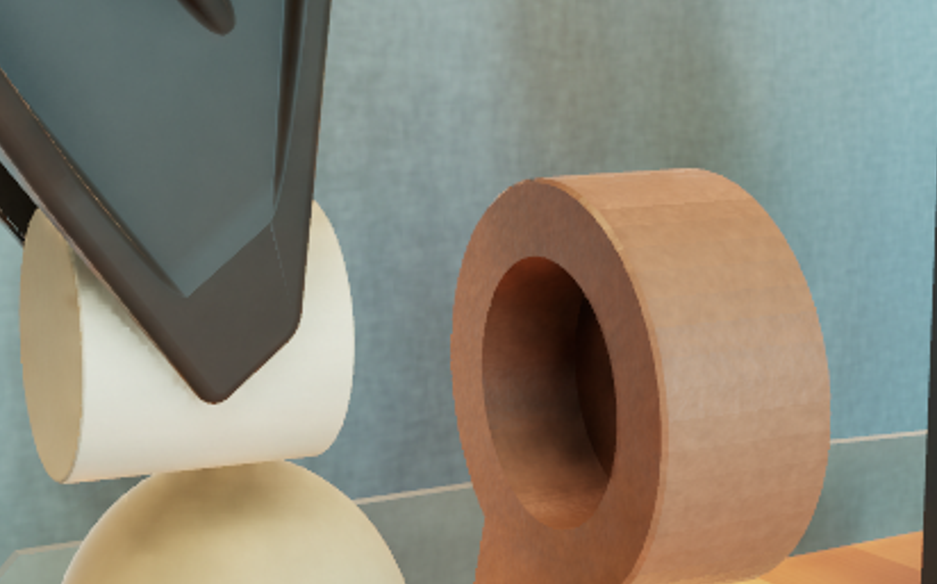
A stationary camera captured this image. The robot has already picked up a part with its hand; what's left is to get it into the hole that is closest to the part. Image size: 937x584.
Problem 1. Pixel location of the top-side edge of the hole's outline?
(528, 256)
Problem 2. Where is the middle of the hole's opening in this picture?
(544, 392)
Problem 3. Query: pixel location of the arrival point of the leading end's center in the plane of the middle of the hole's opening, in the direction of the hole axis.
(560, 298)
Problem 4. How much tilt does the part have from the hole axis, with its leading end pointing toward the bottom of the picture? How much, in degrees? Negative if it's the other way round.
1
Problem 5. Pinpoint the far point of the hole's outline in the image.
(483, 396)
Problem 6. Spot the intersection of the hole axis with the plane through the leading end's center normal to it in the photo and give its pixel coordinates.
(293, 422)
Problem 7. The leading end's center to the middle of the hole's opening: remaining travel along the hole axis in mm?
32 mm
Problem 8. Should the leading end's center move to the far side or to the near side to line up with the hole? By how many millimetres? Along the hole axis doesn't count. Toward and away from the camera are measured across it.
Far side, 7 mm
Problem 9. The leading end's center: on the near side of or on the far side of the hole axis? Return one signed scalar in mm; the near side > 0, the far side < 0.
7
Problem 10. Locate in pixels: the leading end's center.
(304, 323)
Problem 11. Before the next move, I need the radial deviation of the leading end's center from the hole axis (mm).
13 mm
